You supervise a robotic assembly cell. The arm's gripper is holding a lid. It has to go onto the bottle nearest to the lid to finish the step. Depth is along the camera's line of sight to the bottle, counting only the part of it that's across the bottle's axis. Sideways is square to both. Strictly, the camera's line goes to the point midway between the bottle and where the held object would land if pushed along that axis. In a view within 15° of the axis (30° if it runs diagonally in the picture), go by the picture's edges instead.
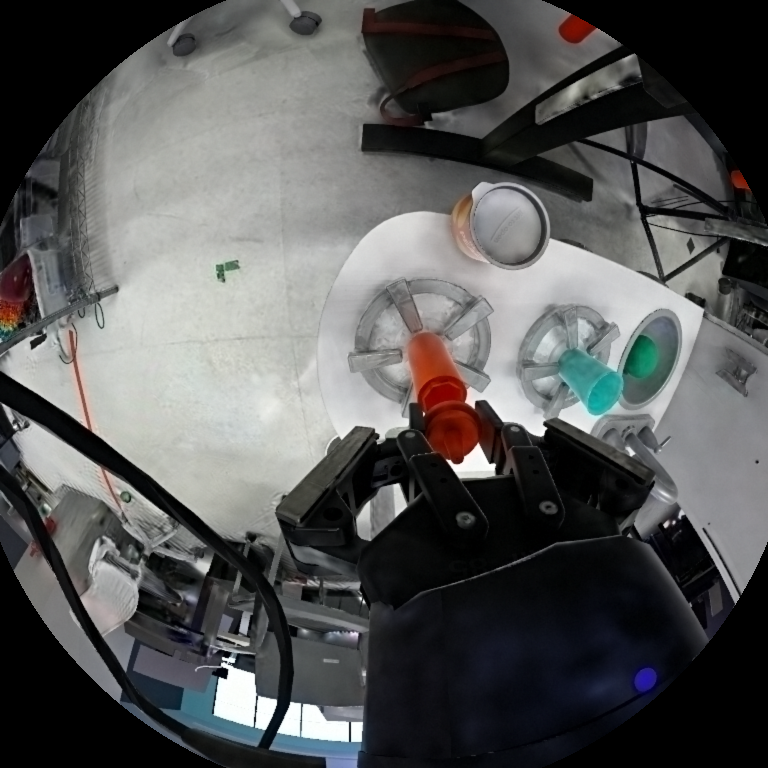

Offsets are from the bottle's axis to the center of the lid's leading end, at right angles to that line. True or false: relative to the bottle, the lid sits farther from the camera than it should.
False

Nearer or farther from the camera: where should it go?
farther

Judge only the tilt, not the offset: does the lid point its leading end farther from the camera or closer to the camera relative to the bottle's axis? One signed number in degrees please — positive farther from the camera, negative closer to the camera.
12

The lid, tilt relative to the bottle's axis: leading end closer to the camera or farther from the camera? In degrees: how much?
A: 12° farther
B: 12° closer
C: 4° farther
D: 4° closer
A
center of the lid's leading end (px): (450, 428)
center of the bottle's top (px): (443, 400)
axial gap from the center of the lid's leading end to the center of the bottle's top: 33.4 mm
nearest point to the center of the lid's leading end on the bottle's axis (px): (455, 432)
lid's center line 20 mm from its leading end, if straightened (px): (458, 452)
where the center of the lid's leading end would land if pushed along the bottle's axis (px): (439, 397)
